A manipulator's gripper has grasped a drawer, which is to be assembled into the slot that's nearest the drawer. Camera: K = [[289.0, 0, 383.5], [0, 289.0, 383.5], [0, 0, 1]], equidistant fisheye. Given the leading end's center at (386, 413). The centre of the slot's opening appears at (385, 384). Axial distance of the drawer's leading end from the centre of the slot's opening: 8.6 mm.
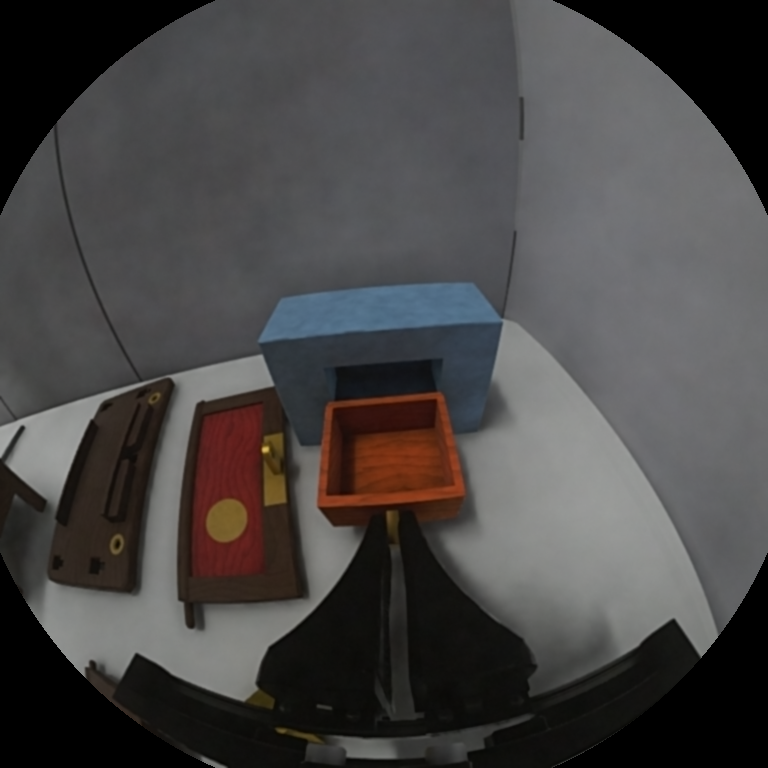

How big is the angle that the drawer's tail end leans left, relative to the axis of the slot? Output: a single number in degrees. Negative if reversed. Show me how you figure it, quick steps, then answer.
Leading end at (386, 413)
50 mm back along its center line: (392, 512)
If it were straight, that would be at (393, 509)
The difference has a component of 1.3 px left
At about 2.6 px/mm, that's 1.3 / 2.6 = 0.5 mm
Its tail end leans asin(0.5 / 50) = 1° that way, so its leading end points right
Answer: 1

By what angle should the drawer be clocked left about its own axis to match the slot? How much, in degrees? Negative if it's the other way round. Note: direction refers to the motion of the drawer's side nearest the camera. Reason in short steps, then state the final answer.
Across its leading end, its midline runs from (333, 417) to (440, 408)
Matched to the slot, that would run from (332, 417) to (439, 409)
So it's rolled about 1° left
Answer: -1

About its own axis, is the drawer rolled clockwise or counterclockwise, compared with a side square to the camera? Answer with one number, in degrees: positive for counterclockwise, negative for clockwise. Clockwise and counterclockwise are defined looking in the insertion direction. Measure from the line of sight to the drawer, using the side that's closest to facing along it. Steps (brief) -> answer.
Across its leading end, its midline runs from (333, 417) to (440, 408)
Square to the camera, that would run from (332, 416) to (439, 409)
So it's rolled about 2° counterclockwise
Answer: 2

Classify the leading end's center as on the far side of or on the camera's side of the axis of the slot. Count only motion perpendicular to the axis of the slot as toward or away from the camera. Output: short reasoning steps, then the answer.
Leading end at (386, 413), slot at (385, 384)
Gap along the axis ≈ 8.6 mm
Pushed straight in, it lands at (385, 400)
Its miss has a component of 16.0 px away from the camera
Scale that way ≈ 1.46 px/mm
Offset = 16.0 / 1.46 = 11.0 mm
Answer: Far side

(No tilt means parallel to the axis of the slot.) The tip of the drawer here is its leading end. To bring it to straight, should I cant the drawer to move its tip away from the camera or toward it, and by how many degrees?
Tip away from the camera, 3°

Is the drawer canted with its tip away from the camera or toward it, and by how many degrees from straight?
Tip toward the camera, 3°
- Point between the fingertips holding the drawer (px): (394, 531)
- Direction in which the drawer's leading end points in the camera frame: [-0.05, -0.71, 0.70]
